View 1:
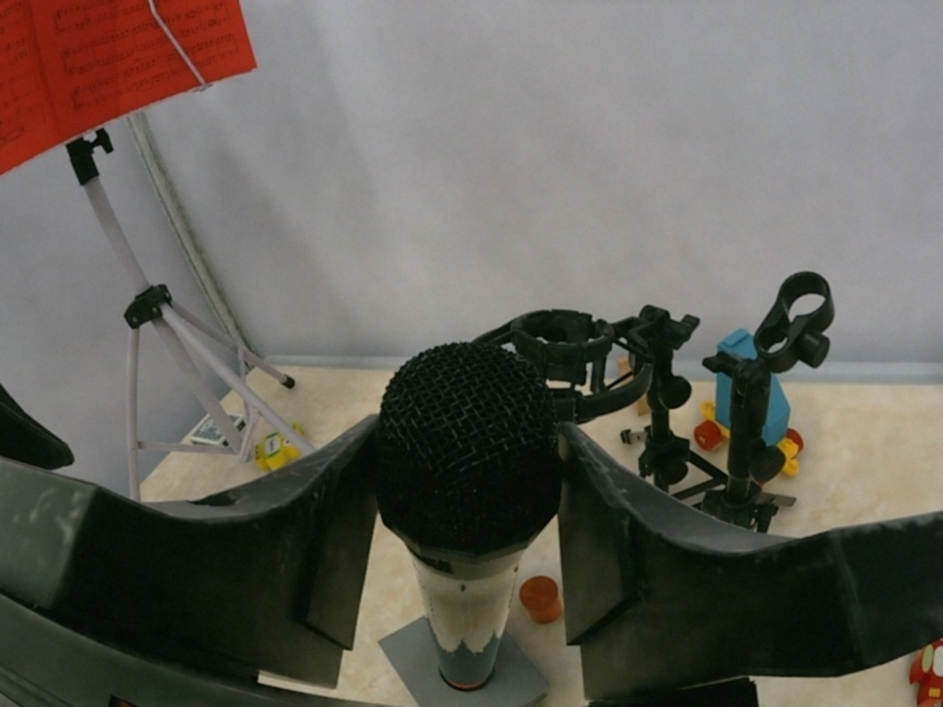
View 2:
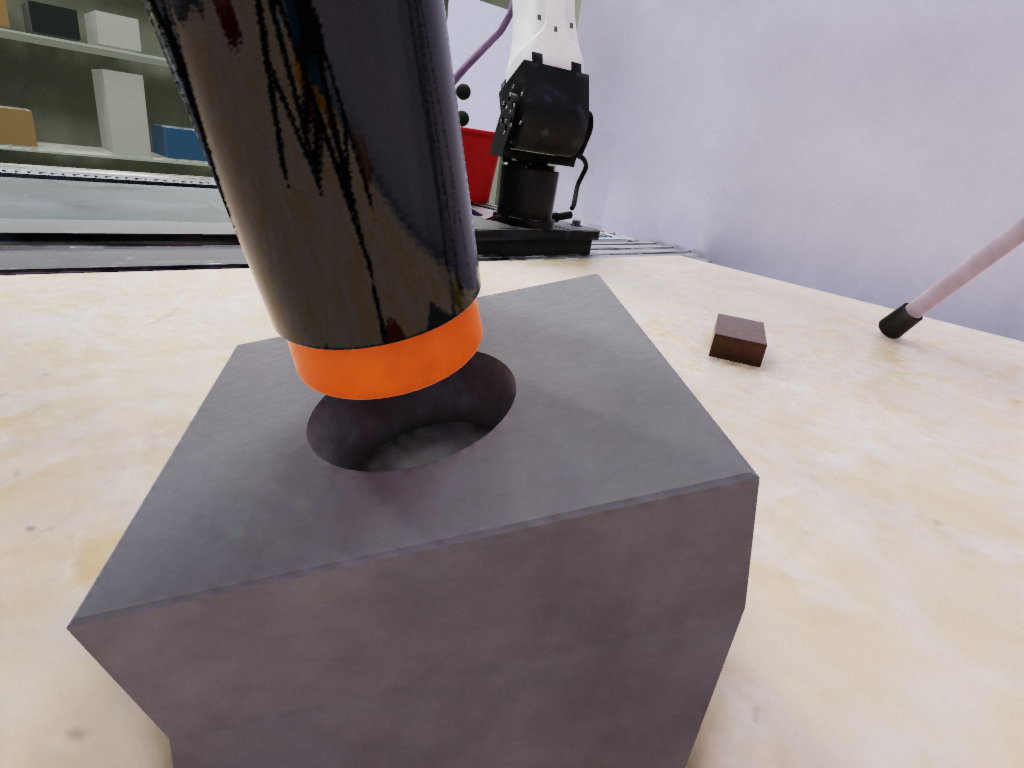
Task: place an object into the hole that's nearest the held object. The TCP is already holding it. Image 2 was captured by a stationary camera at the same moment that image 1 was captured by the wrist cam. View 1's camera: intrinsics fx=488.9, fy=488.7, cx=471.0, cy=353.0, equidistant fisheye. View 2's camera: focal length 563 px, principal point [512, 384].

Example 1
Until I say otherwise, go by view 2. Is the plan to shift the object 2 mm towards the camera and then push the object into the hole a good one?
No. Tilt the object's back end 2 deg left and 3 deg away from the camera, pivoting on its leading end. Then make that move, and guide it straight in.
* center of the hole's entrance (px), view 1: [467, 665]
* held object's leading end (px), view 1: [466, 664]
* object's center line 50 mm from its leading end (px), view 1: [466, 643]
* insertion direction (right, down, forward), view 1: [0.00, 0.73, 0.68]
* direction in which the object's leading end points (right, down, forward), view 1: [-0.01, 0.77, 0.64]
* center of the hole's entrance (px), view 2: [412, 400]
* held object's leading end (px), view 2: [392, 348]
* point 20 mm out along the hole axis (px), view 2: [381, 297]
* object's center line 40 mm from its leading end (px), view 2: [325, 85]
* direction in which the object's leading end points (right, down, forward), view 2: [0.10, 0.82, 0.56]
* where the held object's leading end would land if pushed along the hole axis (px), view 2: [407, 397]
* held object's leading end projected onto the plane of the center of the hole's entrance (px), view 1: [466, 667]
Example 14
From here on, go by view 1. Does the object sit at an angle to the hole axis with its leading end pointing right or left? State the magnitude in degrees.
left, 1 deg
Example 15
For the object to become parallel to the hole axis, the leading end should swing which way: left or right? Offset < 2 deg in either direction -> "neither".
neither
